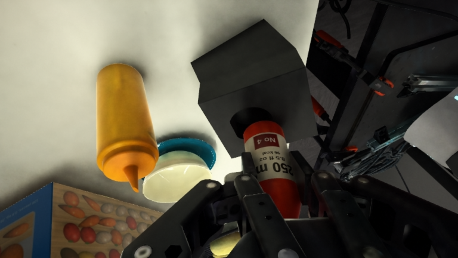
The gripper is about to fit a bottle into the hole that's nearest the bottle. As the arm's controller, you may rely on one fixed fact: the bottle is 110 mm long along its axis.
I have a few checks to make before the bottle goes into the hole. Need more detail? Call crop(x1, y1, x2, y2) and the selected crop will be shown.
crop(170, 70, 330, 230)
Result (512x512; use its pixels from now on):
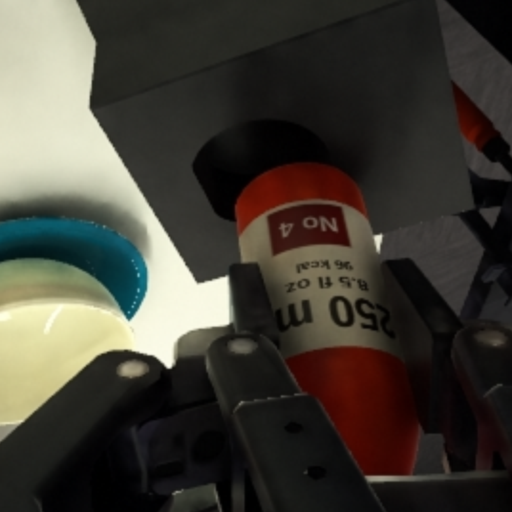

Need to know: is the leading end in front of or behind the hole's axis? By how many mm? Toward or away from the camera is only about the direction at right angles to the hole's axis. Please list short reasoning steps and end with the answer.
Leading end at (295, 201), hole at (260, 175)
Gap along the axis ≈ 3.1 mm
Pushed straight in, it lands at (294, 192)
Its miss has a component of 23.0 px away from the viewer
Scale that way ≈ 2.8 px/mm
Offset = 23.0 / 2.8 = 8.2 mm
Answer: 8.2 mm behind

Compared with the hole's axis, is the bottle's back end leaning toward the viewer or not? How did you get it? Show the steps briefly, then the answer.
Leading end at (295, 201)
50 mm back along its center line: (329, 374)
If it were straight, that would be at (326, 368)
The difference has a component of 6.7 px away from the viewer
At about 2.6 px/mm, that's 6.7 / 2.6 = 2.6 mm
Its back end leans asin(2.6 / 50) = 3° that way, so its leading end points toward the viewer
Answer: no

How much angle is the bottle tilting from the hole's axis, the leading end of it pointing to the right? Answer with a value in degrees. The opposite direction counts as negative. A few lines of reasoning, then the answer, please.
Leading end at (295, 201)
50 mm back along its center line: (329, 374)
If it were straight, that would be at (326, 368)
The difference has a component of 2.3 px to the right
At about 4.79 px/mm, that's 2.3 / 4.79 = 0.5 mm
Its back end leans asin(0.5 / 50) = 1° that way, so its leading end points to the left
Answer: -1
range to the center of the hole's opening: 19.3 cm
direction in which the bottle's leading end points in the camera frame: [-0.05, -0.72, 0.69]
